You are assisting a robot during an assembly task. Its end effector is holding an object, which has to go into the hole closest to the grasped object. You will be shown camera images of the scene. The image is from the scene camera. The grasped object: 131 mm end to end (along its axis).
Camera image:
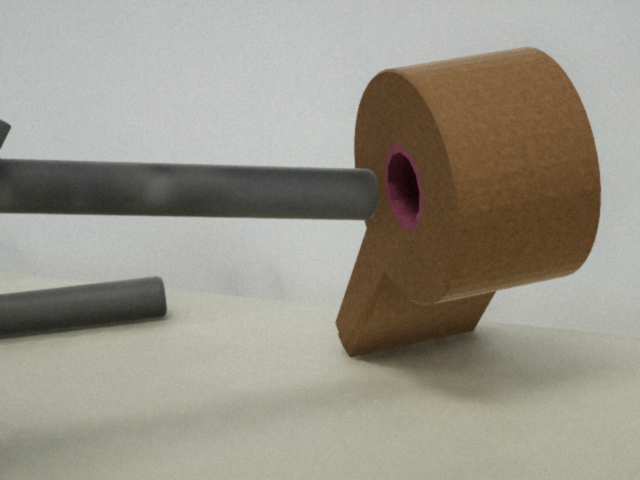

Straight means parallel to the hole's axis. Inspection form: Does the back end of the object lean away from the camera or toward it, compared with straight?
The back end leans 2° away from the camera.
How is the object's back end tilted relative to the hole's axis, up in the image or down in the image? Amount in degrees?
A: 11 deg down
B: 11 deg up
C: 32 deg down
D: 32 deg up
B
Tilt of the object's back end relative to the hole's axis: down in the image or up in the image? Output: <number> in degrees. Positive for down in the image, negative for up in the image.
-11
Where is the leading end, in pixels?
x=372, y=194
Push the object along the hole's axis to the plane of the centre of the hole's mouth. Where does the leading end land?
x=403, y=189
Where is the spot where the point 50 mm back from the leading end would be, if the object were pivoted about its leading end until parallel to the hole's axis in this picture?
x=151, y=235
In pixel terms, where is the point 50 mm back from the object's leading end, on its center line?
x=145, y=189
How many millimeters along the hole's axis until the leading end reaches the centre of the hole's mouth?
7.4 mm
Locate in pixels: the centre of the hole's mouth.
x=403, y=188
